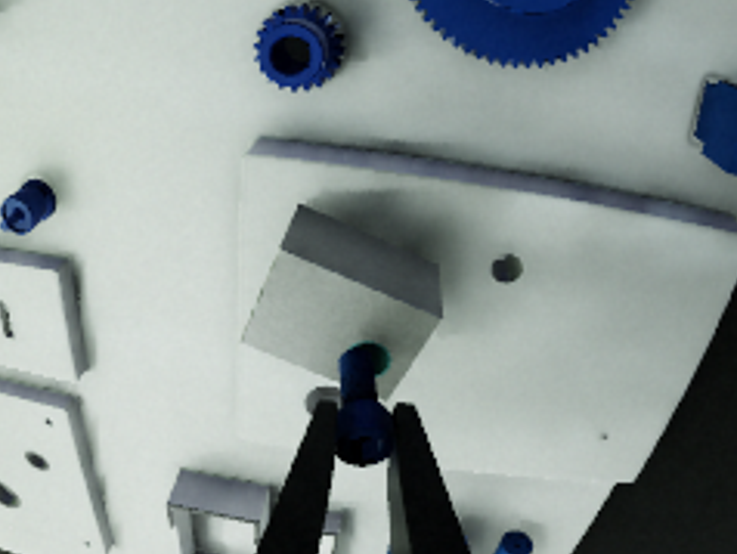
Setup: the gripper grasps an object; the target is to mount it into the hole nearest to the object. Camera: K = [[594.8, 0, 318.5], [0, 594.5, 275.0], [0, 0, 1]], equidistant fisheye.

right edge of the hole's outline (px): (388, 362)
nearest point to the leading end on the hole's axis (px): (366, 372)
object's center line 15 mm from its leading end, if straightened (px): (349, 401)

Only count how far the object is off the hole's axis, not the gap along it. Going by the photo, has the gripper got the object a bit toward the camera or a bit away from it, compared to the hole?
A bit toward the camera, 4 mm.

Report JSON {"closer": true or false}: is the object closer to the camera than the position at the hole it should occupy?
{"closer": true}
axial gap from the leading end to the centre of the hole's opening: 5 mm
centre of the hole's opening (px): (367, 360)
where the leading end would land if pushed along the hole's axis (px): (357, 347)
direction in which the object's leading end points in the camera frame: [-0.02, -0.52, 0.85]
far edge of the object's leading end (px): (354, 372)

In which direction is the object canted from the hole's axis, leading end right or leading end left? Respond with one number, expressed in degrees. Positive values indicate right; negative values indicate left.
-9

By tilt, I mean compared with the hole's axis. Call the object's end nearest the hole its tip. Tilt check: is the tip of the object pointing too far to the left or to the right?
left
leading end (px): (355, 359)
